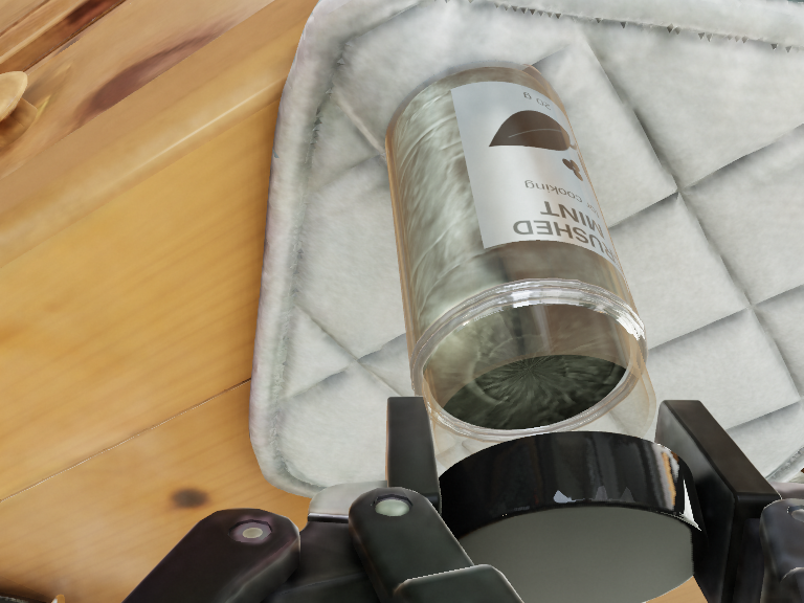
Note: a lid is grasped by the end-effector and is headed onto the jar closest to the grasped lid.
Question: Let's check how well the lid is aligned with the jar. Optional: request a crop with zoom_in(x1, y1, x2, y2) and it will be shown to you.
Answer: zoom_in(280, 183, 700, 603)
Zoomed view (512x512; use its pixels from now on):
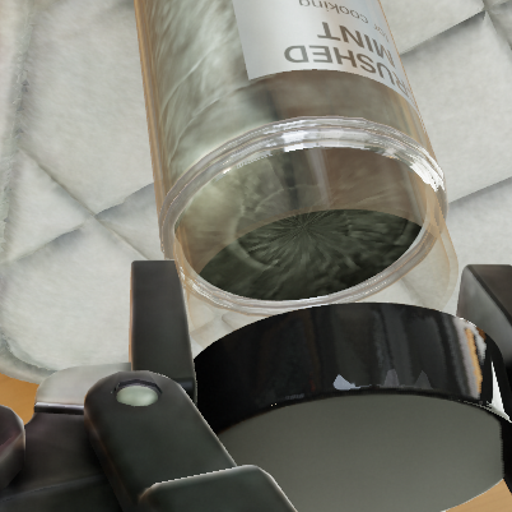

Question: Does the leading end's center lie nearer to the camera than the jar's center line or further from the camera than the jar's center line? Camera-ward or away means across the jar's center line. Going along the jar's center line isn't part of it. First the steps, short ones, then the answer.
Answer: Leading end at [338, 385], jar at [319, 295]
Gap along the axis ≈ 11.7 mm
Pushed straight on, it lands at [322, 316]
Its miss has a component of 21.4 px further from the camera
Scale that way ≈ 3.91 px/mm
Offset = 21.4 / 3.91 = 5.5 mm
So: further

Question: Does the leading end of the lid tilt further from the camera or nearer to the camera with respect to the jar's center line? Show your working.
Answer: Leading end at [338, 385]
10 mm back along its center line: [348, 453]
If it were straight, that would be at [353, 450]
The difference has a component of 2.0 px further from the camera
At about 3.52 px/mm, that's 2.0 / 3.52 = 0.6 mm
Its back end leans asin(0.6 / 10) = 3° that way, so its leading end points nearer to the camera
So: nearer

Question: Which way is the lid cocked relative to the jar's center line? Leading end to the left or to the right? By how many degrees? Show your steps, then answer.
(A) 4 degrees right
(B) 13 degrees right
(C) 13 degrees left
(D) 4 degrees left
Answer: Leading end at [338, 385]
10 mm back along its center line: [348, 453]
If it were straight, that would be at [353, 450]
The difference has a component of 5.4 px to the left
At about 7.51 px/mm, that's 5.4 / 7.51 = 0.7 mm
Its back end leans asin(0.7 / 10) = 4° that way, so its leading end points to the right
So: A
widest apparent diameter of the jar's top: 284 px
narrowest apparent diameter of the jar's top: 162 px
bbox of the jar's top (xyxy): [179, 204, 458, 372]
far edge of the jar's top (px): [335, 368]
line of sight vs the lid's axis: 63 degrees
